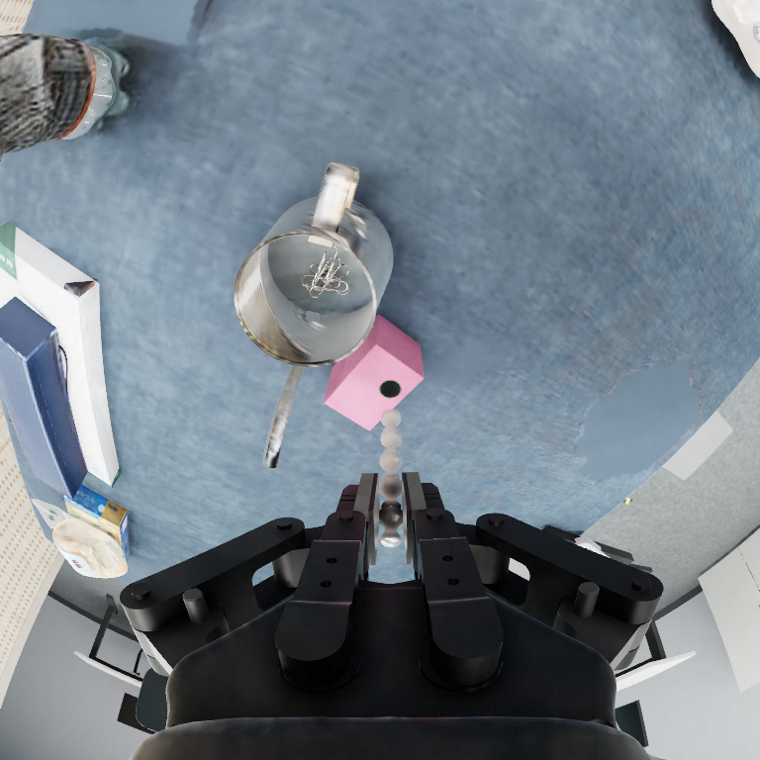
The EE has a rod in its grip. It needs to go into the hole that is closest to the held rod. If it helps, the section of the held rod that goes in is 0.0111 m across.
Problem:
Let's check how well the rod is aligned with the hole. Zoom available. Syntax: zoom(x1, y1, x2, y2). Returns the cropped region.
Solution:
zoom(340, 350, 480, 490)
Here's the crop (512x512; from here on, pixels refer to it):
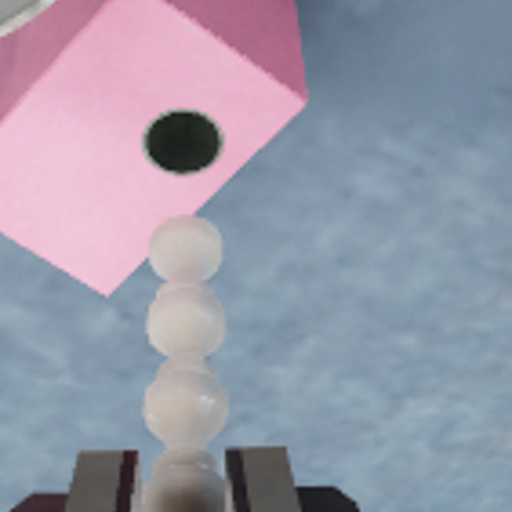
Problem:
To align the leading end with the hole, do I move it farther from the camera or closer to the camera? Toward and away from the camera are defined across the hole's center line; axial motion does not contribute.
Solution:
closer
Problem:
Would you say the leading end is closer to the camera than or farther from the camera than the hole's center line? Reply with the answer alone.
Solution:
farther
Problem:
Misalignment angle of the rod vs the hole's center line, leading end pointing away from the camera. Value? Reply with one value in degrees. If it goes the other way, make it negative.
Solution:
-1
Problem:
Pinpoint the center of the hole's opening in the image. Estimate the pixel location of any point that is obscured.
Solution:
(183, 142)
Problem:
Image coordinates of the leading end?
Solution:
(185, 240)
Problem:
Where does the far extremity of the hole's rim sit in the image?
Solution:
(182, 173)
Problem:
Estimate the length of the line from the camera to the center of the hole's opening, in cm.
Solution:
22.2 cm
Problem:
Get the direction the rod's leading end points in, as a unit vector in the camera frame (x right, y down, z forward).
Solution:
[0.02, -0.57, 0.82]
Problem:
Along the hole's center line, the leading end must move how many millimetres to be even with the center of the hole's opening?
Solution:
21 mm
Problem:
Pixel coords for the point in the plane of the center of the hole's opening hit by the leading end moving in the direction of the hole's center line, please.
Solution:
(186, 157)
